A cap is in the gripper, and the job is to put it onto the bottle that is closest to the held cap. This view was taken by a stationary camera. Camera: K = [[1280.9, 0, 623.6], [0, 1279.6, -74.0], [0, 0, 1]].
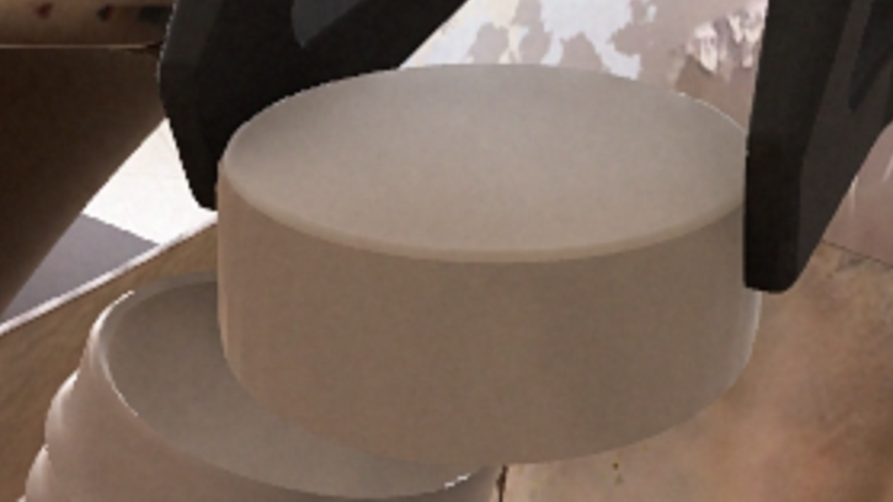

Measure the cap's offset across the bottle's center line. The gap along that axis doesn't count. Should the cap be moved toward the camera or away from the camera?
away from the camera

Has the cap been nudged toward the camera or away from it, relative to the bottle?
Toward it

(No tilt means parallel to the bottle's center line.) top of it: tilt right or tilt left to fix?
right

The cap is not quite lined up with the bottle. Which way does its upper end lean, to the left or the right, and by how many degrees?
To the left, 16°

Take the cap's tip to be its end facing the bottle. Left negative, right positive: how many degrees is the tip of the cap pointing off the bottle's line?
16°

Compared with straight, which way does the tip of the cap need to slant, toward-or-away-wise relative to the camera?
Toward the camera

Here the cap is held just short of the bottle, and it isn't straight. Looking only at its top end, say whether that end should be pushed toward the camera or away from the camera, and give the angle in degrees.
Away from the camera, 5°

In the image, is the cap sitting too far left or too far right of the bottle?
Right

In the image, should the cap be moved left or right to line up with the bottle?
Left
